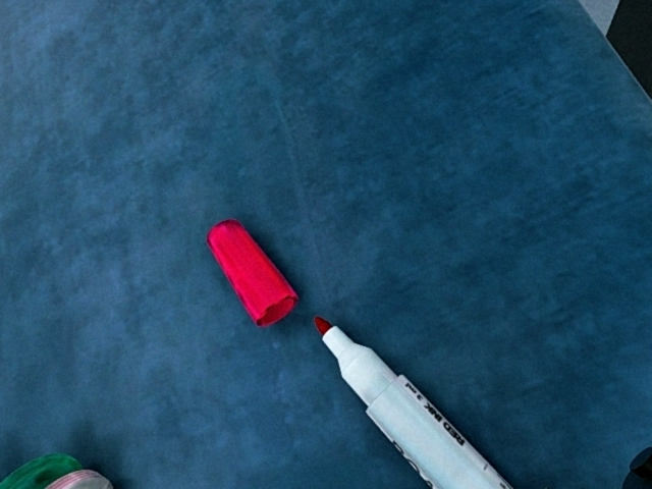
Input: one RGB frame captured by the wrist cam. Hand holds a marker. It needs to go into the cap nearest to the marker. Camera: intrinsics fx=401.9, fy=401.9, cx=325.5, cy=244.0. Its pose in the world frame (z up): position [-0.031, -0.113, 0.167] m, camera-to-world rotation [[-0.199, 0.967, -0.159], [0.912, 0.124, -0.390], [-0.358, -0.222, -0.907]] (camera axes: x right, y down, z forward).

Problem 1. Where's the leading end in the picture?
x=315, y=317
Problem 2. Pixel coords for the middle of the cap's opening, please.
x=278, y=311
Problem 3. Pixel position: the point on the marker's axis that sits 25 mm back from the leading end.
x=368, y=375
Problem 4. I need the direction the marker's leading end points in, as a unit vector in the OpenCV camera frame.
[-0.65, -0.62, 0.43]
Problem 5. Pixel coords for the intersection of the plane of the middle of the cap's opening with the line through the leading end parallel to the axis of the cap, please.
x=299, y=295
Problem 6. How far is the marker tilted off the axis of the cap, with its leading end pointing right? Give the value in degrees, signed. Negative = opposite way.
-5.8
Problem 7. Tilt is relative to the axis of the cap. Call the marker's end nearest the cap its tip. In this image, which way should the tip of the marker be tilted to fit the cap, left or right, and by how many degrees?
Right, 5.8 degrees
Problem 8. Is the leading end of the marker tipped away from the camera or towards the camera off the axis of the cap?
away
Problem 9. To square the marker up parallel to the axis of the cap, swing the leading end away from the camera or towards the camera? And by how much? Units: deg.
2.8° towards
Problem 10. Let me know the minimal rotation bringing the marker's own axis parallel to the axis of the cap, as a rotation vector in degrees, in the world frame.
[-1, 1, -6]
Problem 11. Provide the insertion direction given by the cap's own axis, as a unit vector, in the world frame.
[-0.63, -0.78, 0.00]
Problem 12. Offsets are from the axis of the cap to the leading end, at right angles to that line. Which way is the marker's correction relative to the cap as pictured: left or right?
Left
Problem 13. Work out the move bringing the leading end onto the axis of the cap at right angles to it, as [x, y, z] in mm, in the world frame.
[6.7, -5.4, 2.5]
